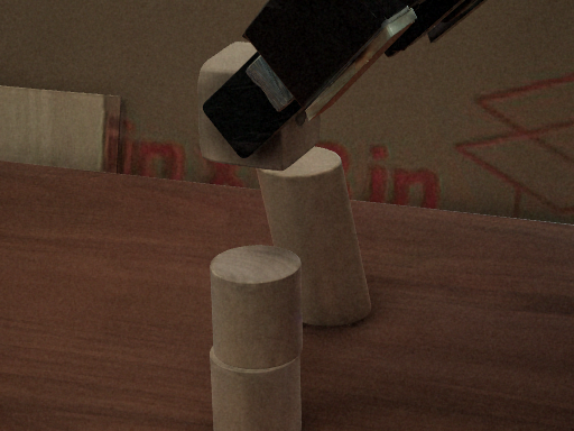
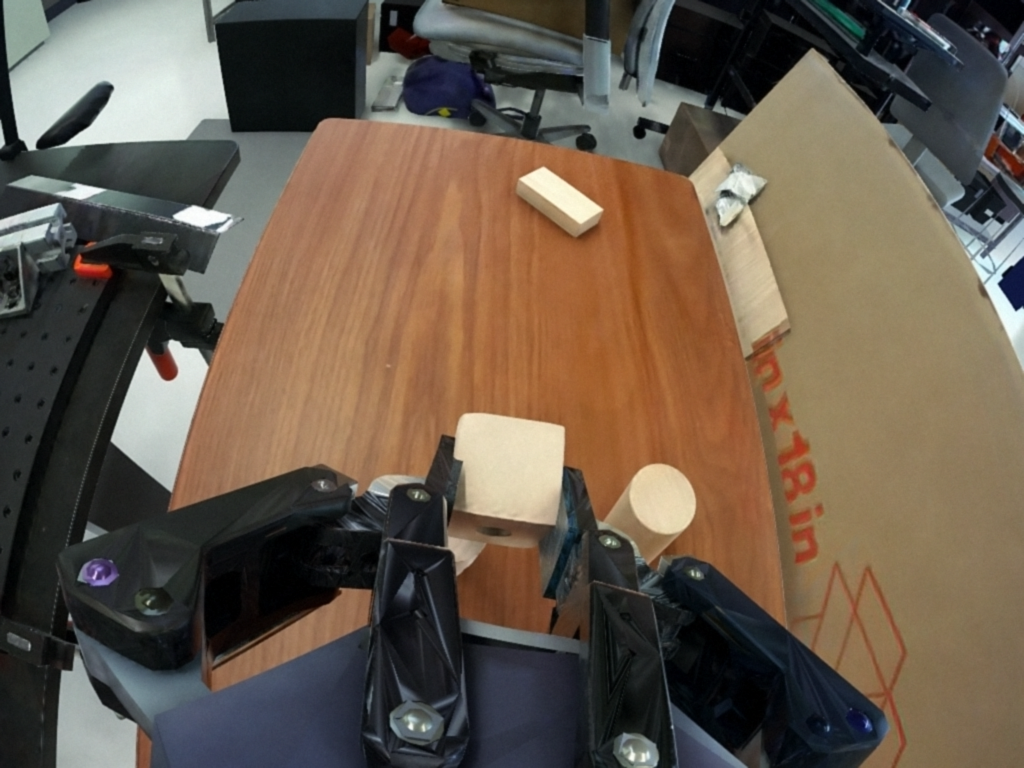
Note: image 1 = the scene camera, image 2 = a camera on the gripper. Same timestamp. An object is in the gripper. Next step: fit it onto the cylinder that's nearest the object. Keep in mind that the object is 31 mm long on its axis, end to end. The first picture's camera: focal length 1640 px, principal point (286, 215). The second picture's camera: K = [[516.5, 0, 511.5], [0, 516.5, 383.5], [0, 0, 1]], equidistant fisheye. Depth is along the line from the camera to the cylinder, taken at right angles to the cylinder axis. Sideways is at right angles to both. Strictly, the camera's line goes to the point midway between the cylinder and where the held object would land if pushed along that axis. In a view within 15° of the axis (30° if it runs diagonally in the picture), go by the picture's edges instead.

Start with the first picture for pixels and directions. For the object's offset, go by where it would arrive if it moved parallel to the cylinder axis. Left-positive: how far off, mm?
-2.7 mm
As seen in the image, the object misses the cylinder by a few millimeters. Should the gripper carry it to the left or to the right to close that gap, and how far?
To the left, 2.7 mm
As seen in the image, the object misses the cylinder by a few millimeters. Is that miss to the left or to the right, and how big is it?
To the right, 2.7 mm
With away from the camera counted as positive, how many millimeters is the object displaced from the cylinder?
8.7 mm
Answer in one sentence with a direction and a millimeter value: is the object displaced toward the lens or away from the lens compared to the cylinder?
It is displaced 8.7 mm away from the lens.
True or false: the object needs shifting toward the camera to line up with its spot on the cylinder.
True
